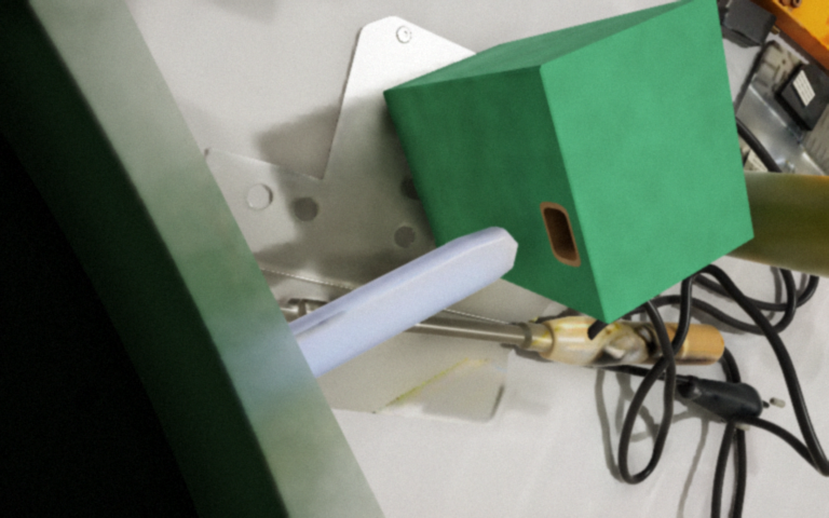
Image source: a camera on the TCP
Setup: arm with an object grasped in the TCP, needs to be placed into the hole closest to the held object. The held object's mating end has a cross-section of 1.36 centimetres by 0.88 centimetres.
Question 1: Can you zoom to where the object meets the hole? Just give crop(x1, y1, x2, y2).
crop(260, 70, 620, 430)
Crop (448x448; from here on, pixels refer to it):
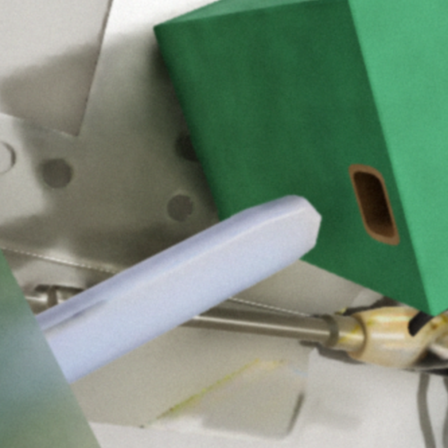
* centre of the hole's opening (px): (373, 204)
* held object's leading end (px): (313, 210)
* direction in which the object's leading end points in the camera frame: [0.85, -0.44, 0.28]
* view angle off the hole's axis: 60 degrees
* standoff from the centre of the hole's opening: 8.4 mm
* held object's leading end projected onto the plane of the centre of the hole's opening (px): (345, 194)
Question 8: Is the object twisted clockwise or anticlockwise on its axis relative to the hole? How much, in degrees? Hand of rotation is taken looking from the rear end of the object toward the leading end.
anticlockwise, 1 degree
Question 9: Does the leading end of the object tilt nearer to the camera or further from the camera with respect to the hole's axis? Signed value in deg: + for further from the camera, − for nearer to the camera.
0
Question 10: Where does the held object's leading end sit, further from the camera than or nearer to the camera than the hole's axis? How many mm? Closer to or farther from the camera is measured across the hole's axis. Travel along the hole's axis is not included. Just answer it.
further, 8.3 mm
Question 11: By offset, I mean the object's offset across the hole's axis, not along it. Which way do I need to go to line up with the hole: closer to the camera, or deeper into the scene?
Closer to the camera.
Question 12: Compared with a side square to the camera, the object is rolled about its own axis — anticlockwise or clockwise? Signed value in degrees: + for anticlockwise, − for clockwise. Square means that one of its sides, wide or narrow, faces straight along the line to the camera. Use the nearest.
-22
